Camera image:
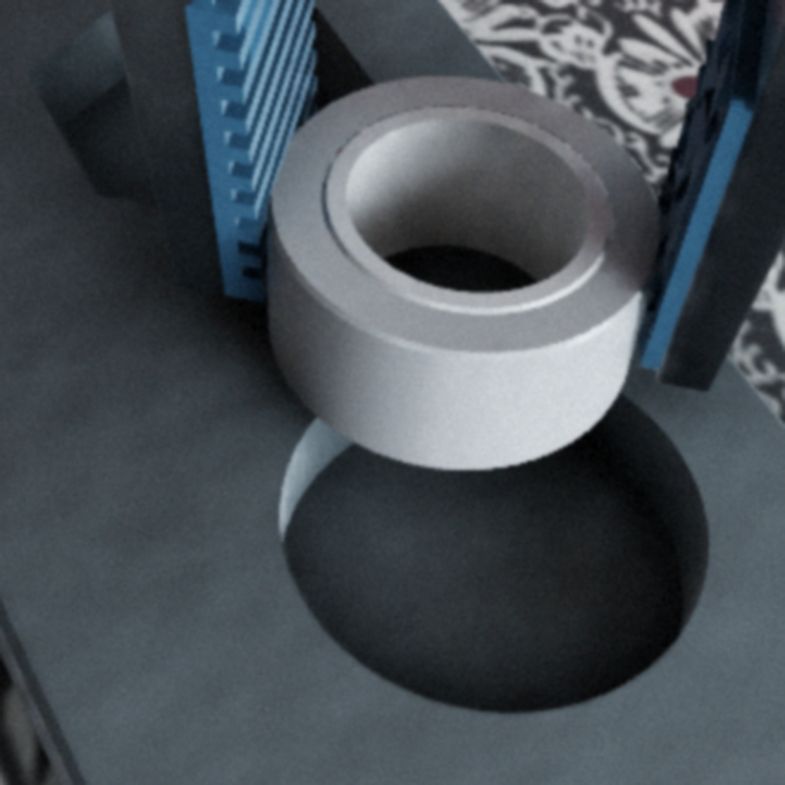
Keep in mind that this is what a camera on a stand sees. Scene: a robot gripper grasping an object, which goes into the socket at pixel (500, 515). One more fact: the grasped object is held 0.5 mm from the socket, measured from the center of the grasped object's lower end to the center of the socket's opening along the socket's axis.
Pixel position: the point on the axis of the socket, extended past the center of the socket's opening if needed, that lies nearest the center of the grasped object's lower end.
[500, 512]

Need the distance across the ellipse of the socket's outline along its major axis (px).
431 px

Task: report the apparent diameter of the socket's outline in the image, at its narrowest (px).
358 px

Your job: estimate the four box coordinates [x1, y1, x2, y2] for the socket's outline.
[280, 349, 708, 712]

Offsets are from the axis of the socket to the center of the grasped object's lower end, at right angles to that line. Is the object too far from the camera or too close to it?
Too far from the camera, by 23.2 mm.

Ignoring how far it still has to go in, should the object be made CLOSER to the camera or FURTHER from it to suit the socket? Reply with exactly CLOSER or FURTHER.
CLOSER

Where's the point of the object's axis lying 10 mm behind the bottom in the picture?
[461, 262]

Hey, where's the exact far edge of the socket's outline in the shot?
[528, 354]

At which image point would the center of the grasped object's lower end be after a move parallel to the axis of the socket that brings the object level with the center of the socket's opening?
[452, 328]

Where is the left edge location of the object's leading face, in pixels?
[274, 291]

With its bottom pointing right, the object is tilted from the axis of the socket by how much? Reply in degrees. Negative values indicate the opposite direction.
1

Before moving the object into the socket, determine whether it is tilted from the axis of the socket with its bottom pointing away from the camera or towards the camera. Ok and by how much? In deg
0°

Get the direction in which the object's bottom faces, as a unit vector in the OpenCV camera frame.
[-0.17, 0.58, 0.79]

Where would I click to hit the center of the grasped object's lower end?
[453, 325]

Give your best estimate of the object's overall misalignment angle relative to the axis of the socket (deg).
1°
